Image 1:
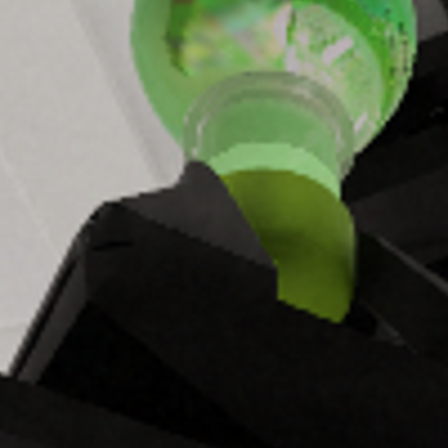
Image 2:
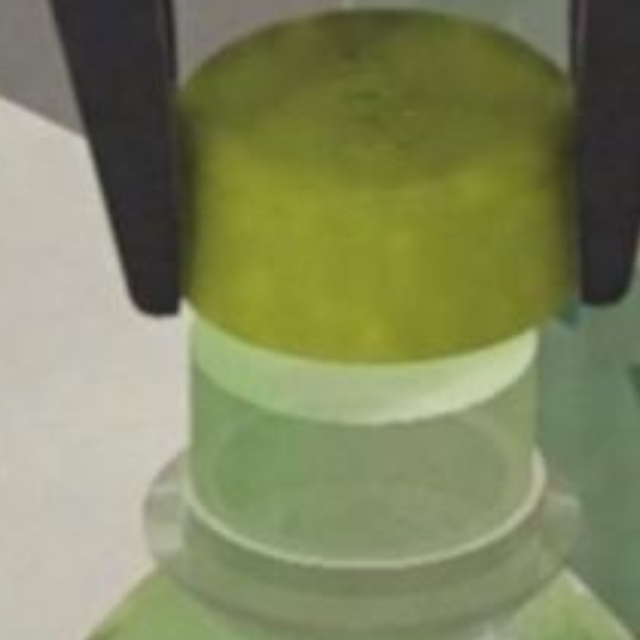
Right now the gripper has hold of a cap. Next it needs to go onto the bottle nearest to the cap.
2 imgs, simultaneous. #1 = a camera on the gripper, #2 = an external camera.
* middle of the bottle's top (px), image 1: [266, 199]
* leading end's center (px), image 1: [266, 235]
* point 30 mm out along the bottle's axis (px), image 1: [259, 327]
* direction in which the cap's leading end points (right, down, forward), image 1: [0.03, -0.59, 0.81]
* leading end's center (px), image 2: [377, 261]
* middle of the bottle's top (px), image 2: [362, 334]
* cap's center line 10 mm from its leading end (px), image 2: [376, 141]
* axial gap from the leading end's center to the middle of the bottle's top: 7.2 mm
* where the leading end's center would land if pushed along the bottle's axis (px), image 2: [377, 346]
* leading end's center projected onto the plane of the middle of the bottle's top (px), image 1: [267, 208]
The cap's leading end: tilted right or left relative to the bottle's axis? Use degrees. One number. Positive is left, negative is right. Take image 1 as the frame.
-1
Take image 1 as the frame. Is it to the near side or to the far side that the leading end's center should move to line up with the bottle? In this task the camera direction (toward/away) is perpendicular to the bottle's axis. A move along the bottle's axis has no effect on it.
near side
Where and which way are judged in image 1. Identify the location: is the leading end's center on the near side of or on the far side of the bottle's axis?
far side
